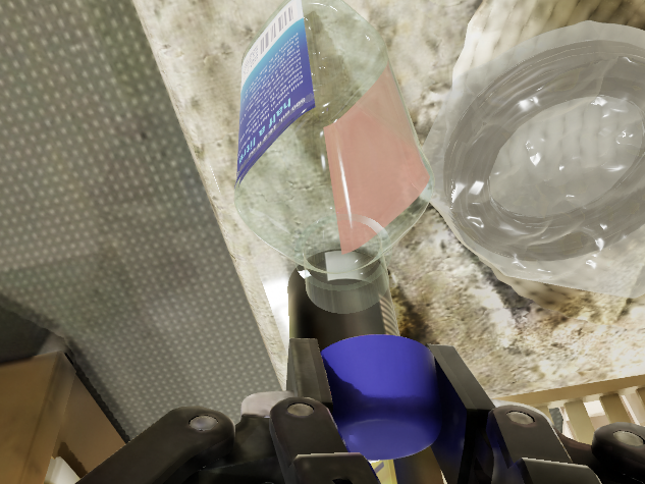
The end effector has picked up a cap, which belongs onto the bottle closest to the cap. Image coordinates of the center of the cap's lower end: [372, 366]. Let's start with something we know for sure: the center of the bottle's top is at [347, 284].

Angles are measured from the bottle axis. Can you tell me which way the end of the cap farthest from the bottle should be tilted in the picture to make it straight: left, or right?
Right
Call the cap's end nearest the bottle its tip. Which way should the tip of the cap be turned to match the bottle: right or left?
Left
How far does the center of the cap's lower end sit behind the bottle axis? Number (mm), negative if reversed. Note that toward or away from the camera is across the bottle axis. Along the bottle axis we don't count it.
-5.9
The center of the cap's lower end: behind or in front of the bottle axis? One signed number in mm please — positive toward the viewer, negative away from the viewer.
5.9
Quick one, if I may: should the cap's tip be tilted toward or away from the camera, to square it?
Away
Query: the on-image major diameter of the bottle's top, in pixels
84
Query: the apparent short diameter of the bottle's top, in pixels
61
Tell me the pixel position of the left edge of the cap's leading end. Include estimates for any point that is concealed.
[311, 371]
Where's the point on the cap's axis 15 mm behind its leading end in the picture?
[377, 421]
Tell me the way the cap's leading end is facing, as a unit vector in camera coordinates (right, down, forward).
[0.01, -0.78, 0.63]
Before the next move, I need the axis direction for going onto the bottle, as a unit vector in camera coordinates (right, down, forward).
[-0.02, -0.66, 0.75]
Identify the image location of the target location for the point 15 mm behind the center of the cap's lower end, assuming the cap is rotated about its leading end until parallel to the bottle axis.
[380, 415]
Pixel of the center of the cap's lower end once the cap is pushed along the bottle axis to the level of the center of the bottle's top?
[356, 268]
